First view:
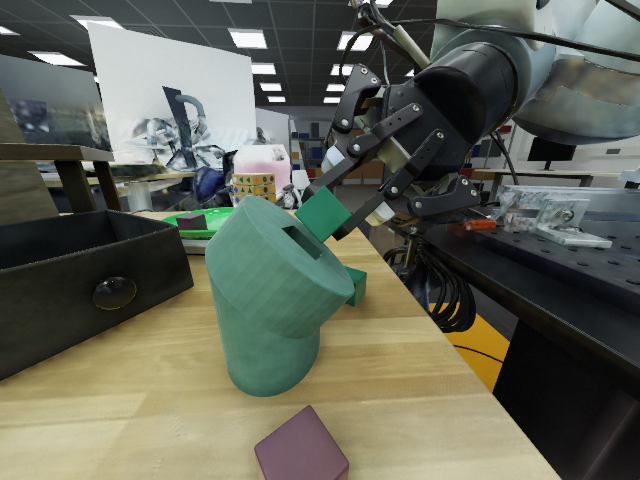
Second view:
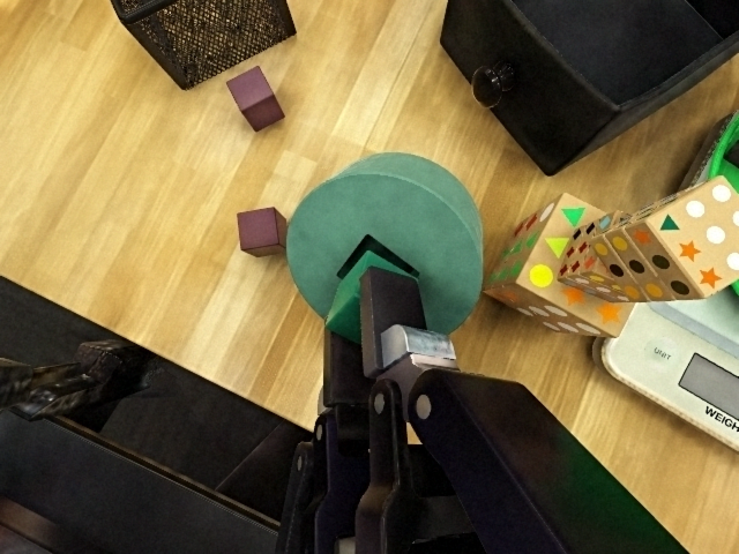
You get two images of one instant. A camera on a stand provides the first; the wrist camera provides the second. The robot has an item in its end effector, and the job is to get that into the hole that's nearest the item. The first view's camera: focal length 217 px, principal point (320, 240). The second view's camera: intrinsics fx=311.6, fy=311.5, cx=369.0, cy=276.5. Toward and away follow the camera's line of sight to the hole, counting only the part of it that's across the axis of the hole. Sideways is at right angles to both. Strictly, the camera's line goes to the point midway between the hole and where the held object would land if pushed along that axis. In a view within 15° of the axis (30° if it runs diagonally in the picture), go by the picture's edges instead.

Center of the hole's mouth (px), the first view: (304, 241)
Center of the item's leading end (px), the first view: (308, 230)
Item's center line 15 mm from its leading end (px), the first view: (325, 214)
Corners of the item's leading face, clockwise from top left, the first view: (292, 212), (297, 218), (321, 244), (321, 244)
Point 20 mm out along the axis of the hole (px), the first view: (324, 219)
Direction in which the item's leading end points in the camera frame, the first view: [-0.74, 0.67, -0.01]
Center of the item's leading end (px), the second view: (377, 281)
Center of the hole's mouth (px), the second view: (376, 274)
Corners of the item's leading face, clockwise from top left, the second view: (368, 248), (419, 278), (385, 308), (339, 283)
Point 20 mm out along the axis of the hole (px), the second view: (362, 300)
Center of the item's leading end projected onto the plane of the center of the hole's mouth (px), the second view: (382, 272)
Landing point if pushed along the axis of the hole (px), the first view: (301, 238)
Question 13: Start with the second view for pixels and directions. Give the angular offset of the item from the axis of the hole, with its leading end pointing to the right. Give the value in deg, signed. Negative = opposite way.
-10
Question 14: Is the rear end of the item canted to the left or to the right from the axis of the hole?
Right
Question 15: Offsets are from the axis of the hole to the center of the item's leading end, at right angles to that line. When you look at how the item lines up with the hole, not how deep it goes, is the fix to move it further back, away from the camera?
Yes
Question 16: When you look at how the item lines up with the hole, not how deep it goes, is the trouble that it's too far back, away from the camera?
No
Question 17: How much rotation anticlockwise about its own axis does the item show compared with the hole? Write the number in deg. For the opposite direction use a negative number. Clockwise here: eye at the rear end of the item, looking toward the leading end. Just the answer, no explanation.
-1
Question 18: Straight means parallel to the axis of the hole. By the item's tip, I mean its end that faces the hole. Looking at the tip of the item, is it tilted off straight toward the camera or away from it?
Toward
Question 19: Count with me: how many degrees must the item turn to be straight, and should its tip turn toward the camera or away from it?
7 degrees, away from the camera.
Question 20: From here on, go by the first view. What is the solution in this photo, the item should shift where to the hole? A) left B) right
B
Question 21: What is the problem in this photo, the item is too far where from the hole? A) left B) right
A
